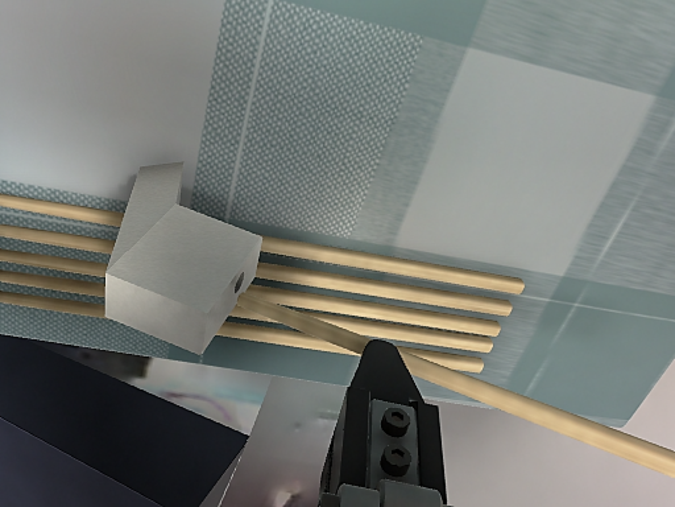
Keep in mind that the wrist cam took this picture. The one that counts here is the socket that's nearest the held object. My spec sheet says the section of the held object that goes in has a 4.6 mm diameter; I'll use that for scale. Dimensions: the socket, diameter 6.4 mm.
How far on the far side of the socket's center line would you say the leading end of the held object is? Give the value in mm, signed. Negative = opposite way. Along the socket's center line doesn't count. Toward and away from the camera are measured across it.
-3

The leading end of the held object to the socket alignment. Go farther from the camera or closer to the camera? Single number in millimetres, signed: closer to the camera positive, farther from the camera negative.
-3

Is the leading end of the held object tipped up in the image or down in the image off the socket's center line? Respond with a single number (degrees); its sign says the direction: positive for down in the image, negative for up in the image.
1

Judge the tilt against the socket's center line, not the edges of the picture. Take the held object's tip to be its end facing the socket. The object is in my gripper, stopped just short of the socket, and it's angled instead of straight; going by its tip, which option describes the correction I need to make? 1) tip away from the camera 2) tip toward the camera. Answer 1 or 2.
2

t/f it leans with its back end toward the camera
true

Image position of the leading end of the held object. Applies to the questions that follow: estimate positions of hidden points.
[238, 298]

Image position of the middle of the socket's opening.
[239, 282]

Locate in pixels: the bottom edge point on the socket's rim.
[235, 293]

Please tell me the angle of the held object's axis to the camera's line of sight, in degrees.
74°

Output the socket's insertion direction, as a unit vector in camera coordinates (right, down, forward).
[-0.93, -0.35, 0.10]

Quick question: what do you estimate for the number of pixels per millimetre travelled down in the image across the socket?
3.5

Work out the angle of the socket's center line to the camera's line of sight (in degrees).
77°

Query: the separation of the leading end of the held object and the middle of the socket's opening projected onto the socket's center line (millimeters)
2 mm

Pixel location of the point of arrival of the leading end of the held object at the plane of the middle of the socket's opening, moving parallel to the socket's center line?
[231, 295]

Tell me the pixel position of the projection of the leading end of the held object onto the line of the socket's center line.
[246, 285]

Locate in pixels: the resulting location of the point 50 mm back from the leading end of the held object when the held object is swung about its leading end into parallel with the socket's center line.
[407, 364]
